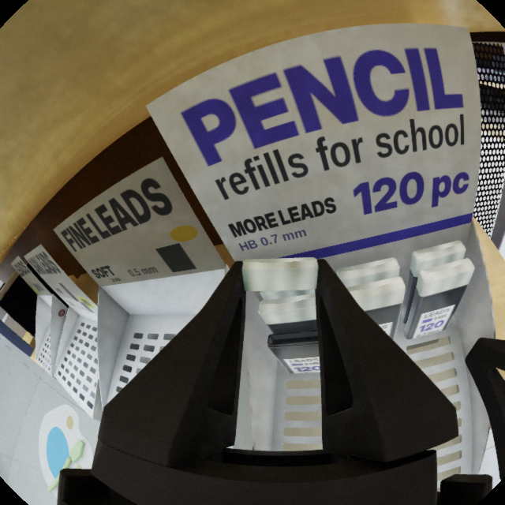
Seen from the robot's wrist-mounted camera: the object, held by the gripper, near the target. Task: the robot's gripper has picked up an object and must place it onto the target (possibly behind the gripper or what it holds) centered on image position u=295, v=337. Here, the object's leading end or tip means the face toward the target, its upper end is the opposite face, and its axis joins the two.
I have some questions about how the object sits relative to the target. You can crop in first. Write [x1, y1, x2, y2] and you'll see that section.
[180, 230, 320, 370]
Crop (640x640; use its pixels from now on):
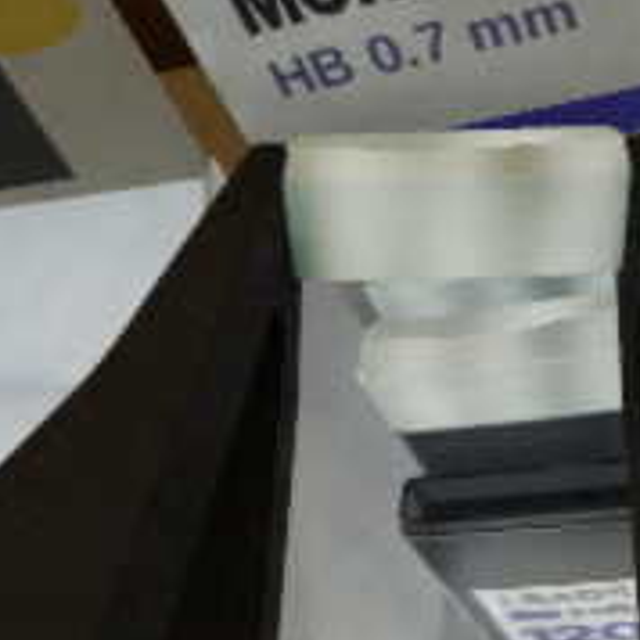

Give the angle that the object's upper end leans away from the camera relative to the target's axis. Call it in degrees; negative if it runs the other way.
5

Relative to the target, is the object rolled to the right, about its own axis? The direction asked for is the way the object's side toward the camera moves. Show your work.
Across its leading end, its midline runs from (294, 257) to (621, 248)
Matched to the target, that would run from (297, 246) to (622, 259)
So it's rolled about 6° to the right
Answer: yes

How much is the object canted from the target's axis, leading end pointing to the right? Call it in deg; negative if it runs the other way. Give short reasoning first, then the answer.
Leading end at (457, 254)
10 mm back along its center line: (455, 168)
If it were straight, that would be at (426, 185)
The difference has a component of 33.7 px to the right
At about 10.95 px/mm, that's 33.7 / 10.95 = 3.1 mm
Its upper end leans asin(3.1 / 10) = 18° that way, so its leading end points to the left
Answer: -18

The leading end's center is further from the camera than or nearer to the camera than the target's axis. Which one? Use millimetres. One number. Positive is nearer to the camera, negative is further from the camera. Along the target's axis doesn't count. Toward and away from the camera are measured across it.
-8.3

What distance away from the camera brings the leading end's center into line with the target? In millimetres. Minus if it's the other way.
-8.3

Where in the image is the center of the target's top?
(524, 491)

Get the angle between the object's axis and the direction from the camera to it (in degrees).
51

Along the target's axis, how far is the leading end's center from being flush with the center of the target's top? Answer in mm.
32.6 mm

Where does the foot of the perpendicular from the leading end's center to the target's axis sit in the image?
(443, 333)

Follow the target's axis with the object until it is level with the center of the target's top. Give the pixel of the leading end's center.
(534, 421)
